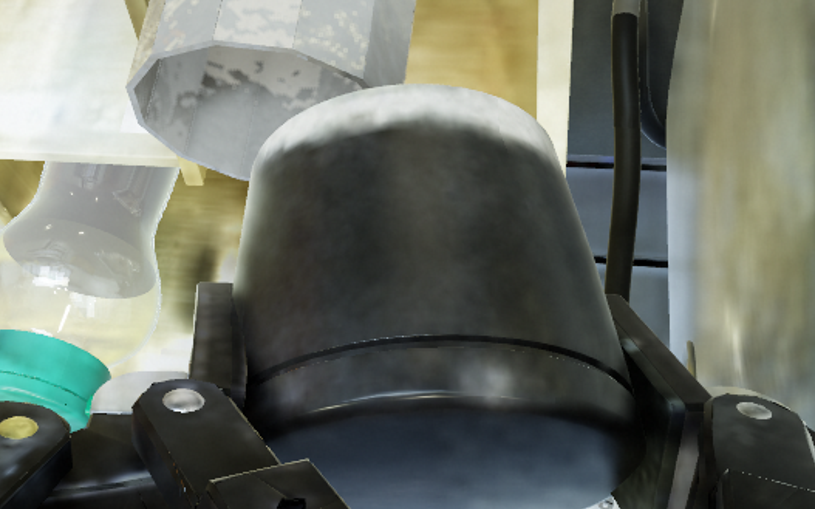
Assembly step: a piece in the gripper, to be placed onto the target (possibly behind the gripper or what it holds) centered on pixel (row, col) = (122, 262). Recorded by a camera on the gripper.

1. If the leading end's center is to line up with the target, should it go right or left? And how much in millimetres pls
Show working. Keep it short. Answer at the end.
Leading end at [401, 175], target at [262, 122]
Gap along the axis ≈ 9.5 mm
Pushed straight on, it lands at [408, 126]
Its miss has a component of 144.4 px right
Scale that way ≈ 5.74 px/mm
Offset = 144.4 / 5.74 = 25.2 mm
Answer: 25.2 mm left
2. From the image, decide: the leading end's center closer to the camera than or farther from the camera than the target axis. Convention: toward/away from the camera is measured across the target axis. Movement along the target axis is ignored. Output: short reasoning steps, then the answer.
Leading end at [401, 175], target at [262, 122]
Gap along the axis ≈ 9.5 mm
Pushed straight on, it lands at [408, 126]
Its miss has a component of 20.0 px closer to the camera
Scale that way ≈ 2.9 px/mm
Offset = 20.0 / 2.9 = 6.9 mm
Answer: Closer
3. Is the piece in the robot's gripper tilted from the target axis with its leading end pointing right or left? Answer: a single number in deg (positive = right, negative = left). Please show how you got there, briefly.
Leading end at [401, 175]
50 mm back along its center line: [422, 473]
If it were straight, that would be at [363, 477]
The difference has a component of 54.5 px right
At about 7.08 px/mm, that's 54.5 / 7.08 = 7.7 mm
Its rear end leans asin(7.7 / 50) = 9° that way, so its leading end points left
Answer: -9
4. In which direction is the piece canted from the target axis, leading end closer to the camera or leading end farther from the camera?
Farther
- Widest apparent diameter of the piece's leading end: 305 px
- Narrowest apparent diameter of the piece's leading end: 168 px
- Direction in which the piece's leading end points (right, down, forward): [0.01, -0.83, 0.56]
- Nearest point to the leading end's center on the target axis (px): [252, 169]
